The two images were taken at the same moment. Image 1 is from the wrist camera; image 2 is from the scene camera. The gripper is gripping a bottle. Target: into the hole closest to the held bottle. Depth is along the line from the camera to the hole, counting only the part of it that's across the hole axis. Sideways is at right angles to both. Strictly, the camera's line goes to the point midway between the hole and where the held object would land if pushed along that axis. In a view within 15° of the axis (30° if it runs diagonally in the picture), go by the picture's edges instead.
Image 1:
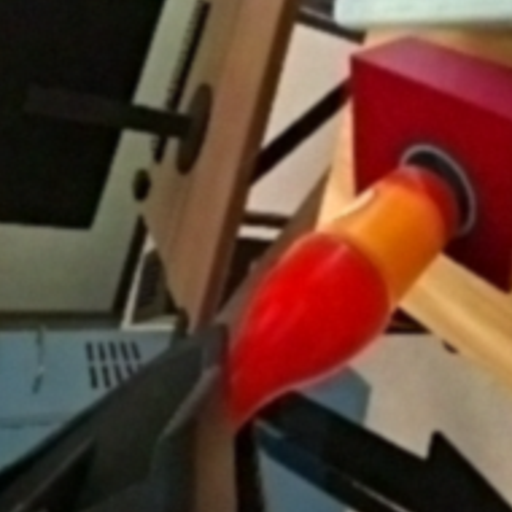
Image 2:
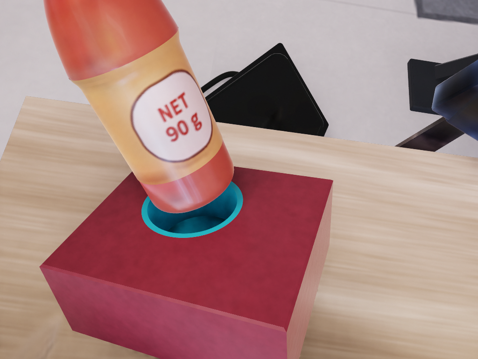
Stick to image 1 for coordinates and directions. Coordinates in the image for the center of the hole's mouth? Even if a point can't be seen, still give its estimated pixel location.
(434, 192)
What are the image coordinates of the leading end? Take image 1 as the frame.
(422, 202)
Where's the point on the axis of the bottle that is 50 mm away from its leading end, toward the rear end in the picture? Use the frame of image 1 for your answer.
(343, 281)
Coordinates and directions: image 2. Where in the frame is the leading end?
(196, 188)
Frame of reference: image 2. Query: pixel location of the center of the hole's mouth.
(192, 202)
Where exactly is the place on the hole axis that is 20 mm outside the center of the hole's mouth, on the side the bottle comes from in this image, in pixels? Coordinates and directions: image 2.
(183, 157)
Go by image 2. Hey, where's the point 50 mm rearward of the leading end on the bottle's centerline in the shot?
(129, 61)
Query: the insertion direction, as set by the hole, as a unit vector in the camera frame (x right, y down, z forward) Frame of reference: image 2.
[0.08, 0.81, 0.58]
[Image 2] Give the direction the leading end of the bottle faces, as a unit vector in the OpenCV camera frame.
[0.35, 0.77, 0.53]
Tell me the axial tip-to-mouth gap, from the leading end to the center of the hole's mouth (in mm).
5.3 mm
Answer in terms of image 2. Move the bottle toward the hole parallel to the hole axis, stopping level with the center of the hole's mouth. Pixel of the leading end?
(198, 199)
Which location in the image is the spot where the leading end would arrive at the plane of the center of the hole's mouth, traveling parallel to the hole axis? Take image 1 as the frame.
(432, 196)
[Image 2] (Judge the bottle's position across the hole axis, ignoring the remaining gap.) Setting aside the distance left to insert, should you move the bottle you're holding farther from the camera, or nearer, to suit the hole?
Nearer
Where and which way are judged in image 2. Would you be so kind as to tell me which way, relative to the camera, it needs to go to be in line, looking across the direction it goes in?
Toward the camera
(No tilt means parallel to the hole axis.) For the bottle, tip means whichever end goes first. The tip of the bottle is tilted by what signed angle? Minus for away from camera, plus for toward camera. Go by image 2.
+4°
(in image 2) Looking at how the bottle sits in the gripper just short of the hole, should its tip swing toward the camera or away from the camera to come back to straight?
Its tip should swing 4° away from the camera.
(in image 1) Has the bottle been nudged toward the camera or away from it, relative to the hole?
Away from it
